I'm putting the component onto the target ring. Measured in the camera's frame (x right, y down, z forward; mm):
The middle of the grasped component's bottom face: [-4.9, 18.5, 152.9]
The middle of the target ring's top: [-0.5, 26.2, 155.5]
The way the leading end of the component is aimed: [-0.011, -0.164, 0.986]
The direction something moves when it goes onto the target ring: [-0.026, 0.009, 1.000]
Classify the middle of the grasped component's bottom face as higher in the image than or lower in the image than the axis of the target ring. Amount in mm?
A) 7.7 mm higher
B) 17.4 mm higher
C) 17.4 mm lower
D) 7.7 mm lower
A
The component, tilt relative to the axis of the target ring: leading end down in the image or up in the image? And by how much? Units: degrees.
up, 9.9°
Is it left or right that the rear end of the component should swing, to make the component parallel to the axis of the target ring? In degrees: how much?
right, 0.8°
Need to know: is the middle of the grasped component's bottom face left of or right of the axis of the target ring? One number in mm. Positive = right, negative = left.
-4.5
